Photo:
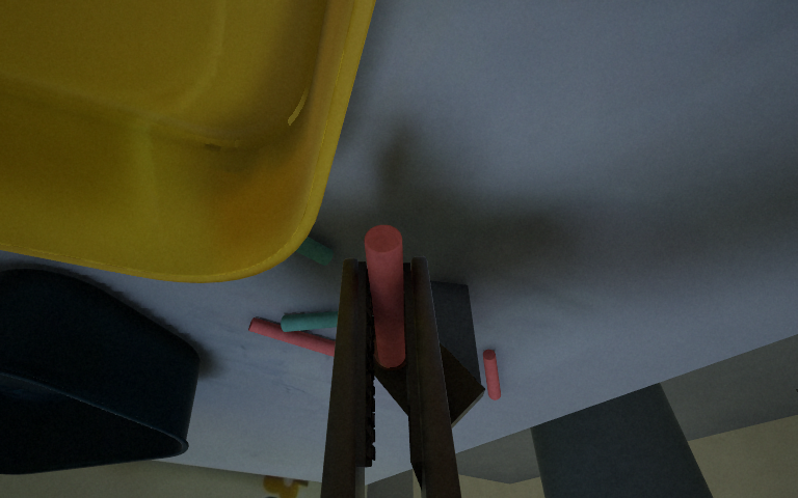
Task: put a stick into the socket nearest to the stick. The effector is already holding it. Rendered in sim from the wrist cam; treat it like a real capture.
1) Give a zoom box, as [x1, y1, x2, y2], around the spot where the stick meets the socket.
[330, 290, 440, 400]
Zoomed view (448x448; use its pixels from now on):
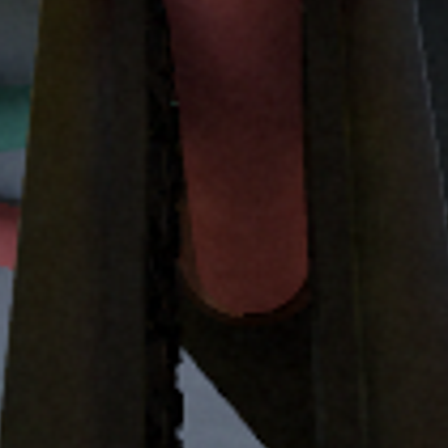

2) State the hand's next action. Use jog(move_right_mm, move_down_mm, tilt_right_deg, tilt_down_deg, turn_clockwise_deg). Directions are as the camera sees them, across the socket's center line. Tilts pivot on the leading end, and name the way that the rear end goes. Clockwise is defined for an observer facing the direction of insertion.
jog(-0.7, -2.6, -9, 13, 0)
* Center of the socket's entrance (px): (252, 237)
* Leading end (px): (253, 259)
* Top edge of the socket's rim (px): (253, 160)
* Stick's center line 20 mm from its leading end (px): (246, 171)
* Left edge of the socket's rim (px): (176, 239)
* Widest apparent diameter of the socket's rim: 159 px
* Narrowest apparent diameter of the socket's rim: 150 px
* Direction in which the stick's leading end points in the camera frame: [0.01, 0.60, 0.80]
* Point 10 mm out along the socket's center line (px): (231, 218)
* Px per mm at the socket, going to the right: 10.0

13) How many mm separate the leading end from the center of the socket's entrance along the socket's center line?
Can't tell exactly from nearly end-on: probably 0 to 5 mm. A look from the side would help.
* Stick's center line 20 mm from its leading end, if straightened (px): (207, 222)
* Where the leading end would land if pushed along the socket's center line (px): (258, 264)
